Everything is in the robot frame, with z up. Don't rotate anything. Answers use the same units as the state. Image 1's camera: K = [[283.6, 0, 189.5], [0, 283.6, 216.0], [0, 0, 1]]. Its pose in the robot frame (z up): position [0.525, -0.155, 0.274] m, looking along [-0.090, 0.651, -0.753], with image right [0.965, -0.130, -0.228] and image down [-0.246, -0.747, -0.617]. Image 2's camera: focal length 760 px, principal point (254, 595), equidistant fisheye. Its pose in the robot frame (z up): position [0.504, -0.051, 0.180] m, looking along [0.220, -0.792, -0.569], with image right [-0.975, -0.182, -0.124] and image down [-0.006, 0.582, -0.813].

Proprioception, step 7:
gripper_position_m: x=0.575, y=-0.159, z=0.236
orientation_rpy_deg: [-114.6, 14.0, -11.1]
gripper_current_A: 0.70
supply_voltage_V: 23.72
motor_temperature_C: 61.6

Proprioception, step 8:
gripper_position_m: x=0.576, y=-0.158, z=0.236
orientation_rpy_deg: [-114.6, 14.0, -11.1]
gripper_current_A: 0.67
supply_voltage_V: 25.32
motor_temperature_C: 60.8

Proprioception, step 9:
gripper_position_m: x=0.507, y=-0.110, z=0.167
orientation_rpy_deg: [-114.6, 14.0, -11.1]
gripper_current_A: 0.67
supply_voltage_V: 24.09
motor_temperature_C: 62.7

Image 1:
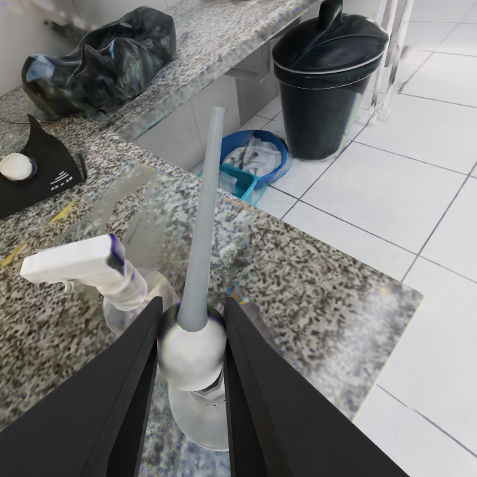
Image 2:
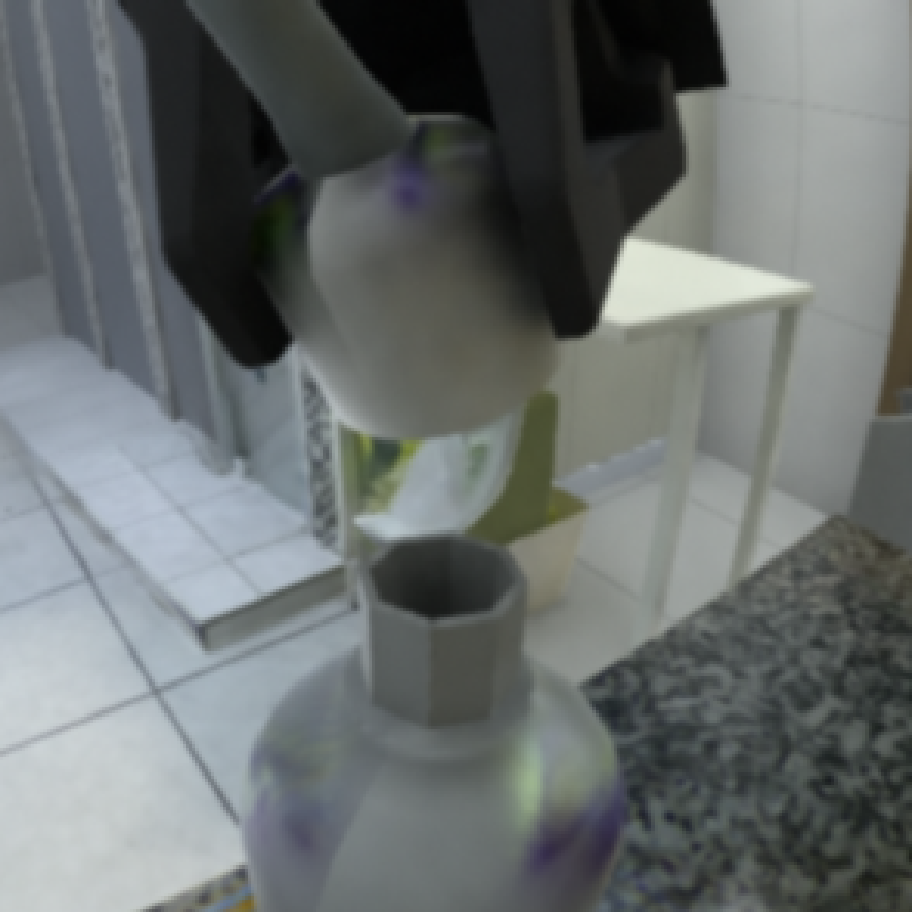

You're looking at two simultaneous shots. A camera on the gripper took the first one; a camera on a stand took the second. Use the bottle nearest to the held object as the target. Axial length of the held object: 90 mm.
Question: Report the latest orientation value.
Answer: [-114.6, 14.0, -11.1]
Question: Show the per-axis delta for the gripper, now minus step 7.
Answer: x=-0.068, y=0.049, z=-0.069
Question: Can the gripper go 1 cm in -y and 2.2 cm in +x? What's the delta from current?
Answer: x=0.022, y=-0.010, z=0.000
